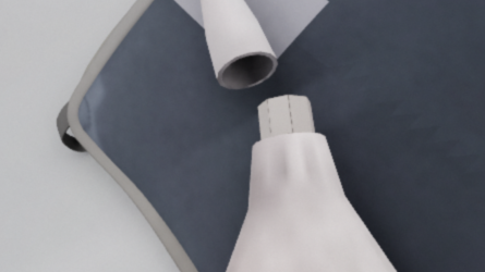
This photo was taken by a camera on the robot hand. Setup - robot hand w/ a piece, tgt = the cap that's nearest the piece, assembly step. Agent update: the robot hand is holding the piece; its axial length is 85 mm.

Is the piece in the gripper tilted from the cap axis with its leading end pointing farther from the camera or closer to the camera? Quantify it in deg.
4° closer
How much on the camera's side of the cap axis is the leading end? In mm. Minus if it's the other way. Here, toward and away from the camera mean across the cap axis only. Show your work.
Leading end at (284, 104), cap at (248, 71)
Gap along the axis ≈ 13.8 mm
Pushed straight in, it lands at (264, 56)
Its miss has a component of 8.5 px closer to the camera
Scale that way ≈ 2.2 px/mm
Offset = 8.5 / 2.2 = 3.9 mm
Answer: +3.9
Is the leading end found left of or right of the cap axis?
Right
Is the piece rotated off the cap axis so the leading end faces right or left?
Right
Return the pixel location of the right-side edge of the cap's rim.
(273, 62)
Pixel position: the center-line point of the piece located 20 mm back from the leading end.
(296, 195)
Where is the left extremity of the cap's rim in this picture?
(222, 81)
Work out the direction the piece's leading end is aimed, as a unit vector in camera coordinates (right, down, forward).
[-0.14, -0.93, 0.33]
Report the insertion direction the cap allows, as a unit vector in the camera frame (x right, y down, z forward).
[-0.37, -0.85, 0.38]
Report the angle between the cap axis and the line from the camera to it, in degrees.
58
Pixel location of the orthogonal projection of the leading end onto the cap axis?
(266, 119)
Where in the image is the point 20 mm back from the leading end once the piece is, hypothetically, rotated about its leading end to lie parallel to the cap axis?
(319, 188)
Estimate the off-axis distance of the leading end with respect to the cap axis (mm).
6.4
